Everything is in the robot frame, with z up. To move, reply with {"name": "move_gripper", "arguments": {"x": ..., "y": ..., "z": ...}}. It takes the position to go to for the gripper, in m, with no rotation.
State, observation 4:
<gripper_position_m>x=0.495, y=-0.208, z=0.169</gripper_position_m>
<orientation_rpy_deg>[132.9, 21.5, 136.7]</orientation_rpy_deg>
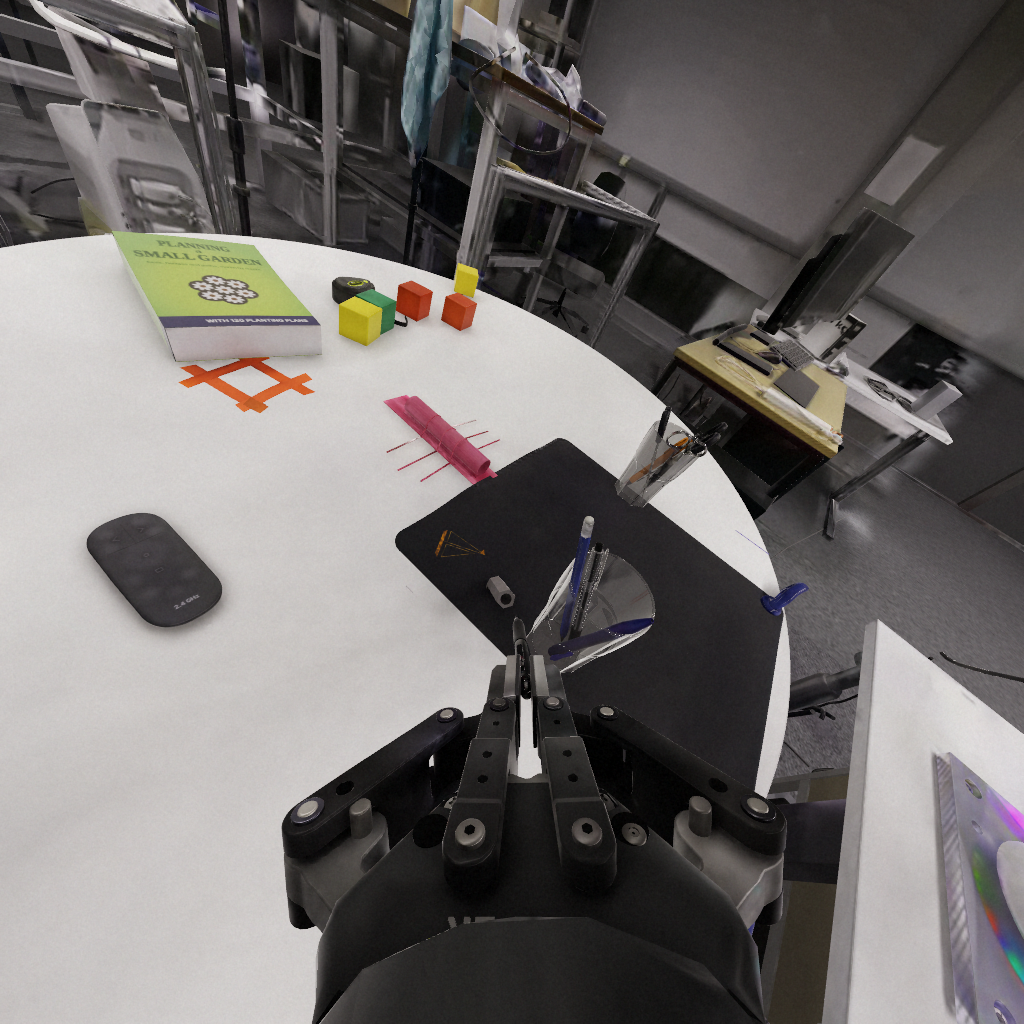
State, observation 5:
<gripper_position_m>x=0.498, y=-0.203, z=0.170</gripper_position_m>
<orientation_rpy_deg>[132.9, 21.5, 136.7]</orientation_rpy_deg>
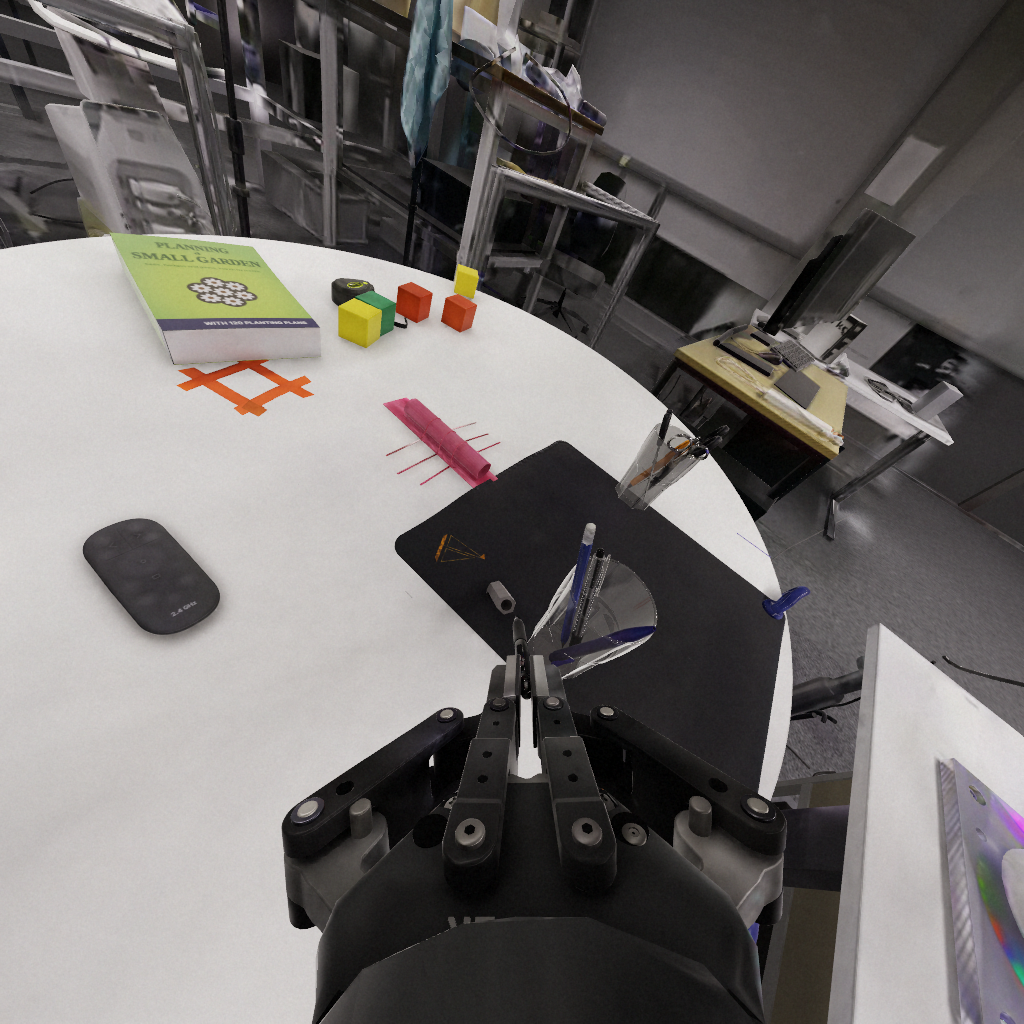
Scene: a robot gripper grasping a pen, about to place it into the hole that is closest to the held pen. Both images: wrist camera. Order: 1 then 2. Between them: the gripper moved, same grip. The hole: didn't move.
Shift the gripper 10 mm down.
{"name": "move_gripper", "arguments": {"x": 0.498, "y": -0.203, "z": 0.160}}

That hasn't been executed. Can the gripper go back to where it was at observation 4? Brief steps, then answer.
Now at x=0.498, y=-0.203, z=0.170
Move by x=-0.003, y=-0.005, z=-0.001
x: 0.498 - 0.003 = 0.495
y: -0.203 - 0.005 = -0.208
z: 0.170 - 0.001 = 0.169
Final answer: {"name": "move_gripper", "arguments": {"x": 0.495, "y": -0.208, "z": 0.169}}
